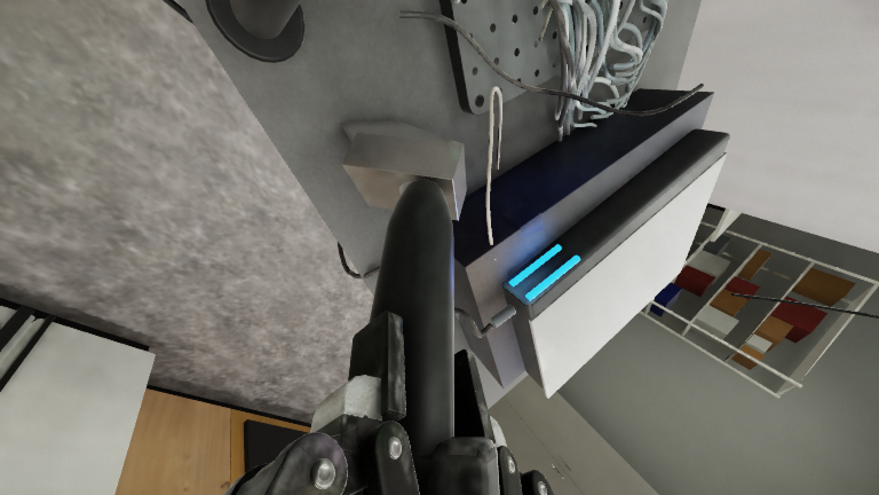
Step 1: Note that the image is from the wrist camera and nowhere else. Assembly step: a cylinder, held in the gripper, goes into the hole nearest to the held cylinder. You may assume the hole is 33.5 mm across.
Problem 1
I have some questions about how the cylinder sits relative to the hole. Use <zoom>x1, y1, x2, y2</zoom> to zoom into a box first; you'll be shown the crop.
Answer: <zoom>270, 60, 510, 300</zoom>
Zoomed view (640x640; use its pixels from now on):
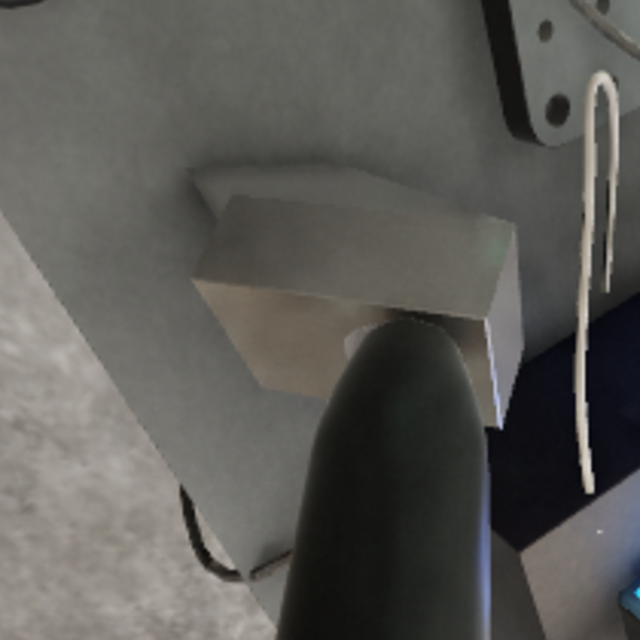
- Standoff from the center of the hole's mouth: 0.47 cm
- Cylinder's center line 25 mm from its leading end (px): (402, 432)
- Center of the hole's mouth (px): (405, 365)
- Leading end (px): (409, 355)

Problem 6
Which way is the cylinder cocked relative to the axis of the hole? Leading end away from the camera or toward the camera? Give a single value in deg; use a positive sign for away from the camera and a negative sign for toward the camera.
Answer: 16

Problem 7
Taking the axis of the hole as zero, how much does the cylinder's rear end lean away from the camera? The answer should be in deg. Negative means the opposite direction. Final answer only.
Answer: -16

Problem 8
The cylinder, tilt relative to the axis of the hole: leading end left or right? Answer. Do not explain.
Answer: Left

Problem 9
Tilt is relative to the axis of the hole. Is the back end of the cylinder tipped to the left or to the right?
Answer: right
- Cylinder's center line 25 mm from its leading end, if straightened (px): (379, 442)
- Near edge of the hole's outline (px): (417, 331)
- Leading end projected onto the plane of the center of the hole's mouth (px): (414, 339)

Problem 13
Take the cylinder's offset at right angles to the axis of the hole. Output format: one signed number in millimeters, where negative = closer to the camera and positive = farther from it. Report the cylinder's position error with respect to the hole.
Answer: -12.9

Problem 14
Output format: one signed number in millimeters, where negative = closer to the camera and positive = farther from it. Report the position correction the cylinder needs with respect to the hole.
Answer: 12.9
